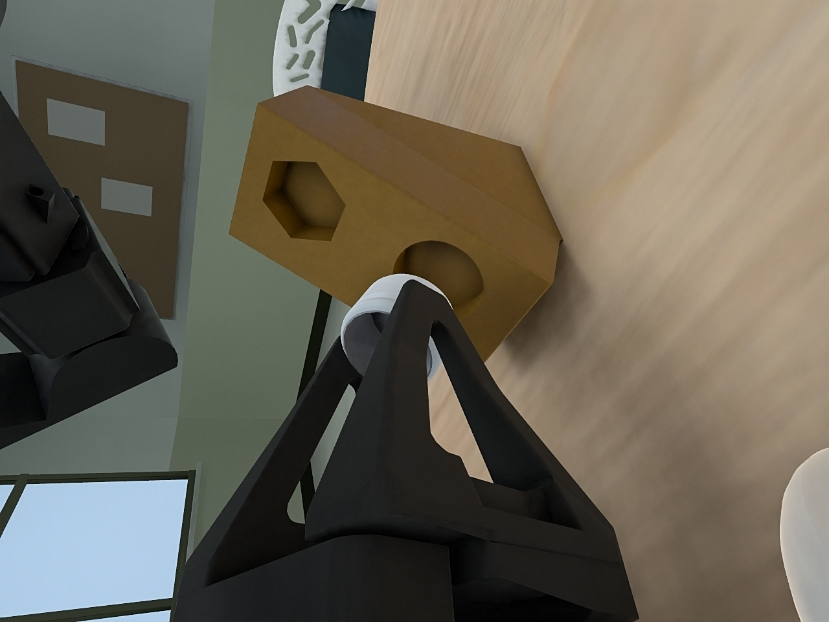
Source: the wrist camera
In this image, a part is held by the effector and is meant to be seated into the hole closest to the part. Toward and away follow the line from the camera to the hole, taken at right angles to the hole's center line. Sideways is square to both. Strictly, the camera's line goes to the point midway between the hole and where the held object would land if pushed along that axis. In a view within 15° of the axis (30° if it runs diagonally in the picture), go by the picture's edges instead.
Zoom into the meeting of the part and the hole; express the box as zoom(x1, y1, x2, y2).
zoom(340, 180, 530, 370)
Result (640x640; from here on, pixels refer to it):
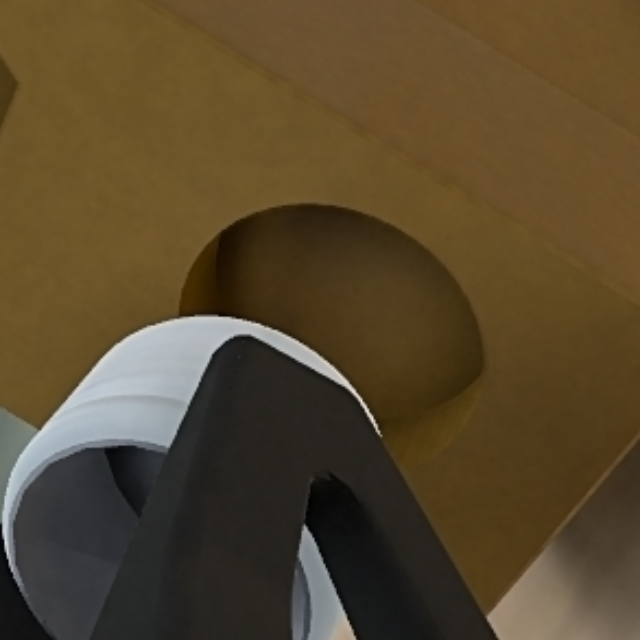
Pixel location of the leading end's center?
(239, 453)
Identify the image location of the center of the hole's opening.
(327, 348)
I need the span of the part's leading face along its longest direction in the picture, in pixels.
320 px
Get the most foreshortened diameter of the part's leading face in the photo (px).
250 px
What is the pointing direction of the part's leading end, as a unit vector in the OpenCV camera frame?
[0.34, -0.51, 0.79]
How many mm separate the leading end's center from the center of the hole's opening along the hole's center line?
23.6 mm
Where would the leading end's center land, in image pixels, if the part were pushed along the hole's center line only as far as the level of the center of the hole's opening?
(305, 335)
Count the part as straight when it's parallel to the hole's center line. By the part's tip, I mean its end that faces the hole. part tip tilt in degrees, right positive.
2.6
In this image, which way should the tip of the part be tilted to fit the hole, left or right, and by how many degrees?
Left, 2.6 degrees
